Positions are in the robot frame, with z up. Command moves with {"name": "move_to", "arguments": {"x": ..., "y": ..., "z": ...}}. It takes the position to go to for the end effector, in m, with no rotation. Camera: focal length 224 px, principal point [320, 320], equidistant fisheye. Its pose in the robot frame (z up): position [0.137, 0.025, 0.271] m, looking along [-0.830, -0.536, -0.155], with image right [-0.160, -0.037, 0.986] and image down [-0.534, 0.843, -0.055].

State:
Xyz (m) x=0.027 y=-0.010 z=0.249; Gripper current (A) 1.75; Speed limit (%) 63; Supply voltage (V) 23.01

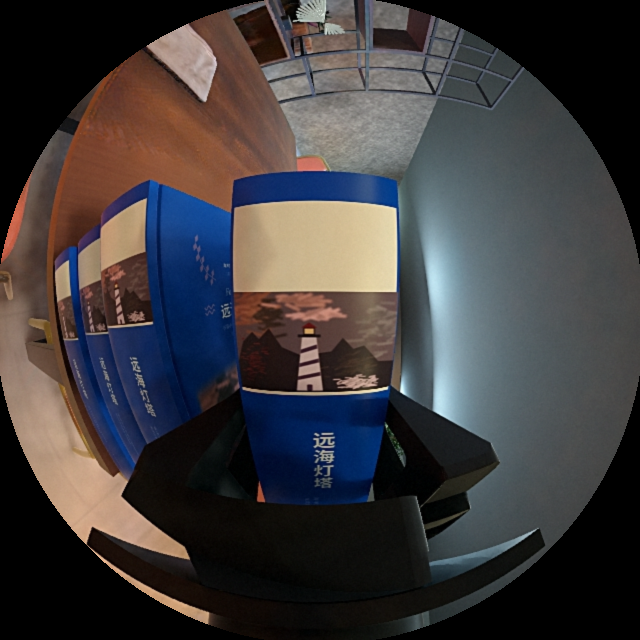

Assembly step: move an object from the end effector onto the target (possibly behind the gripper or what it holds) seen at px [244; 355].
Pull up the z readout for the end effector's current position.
0.249

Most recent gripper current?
1.75 A

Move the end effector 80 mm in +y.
{"name": "move_to", "arguments": {"x": 0.027, "y": 0.070, "z": 0.249}}
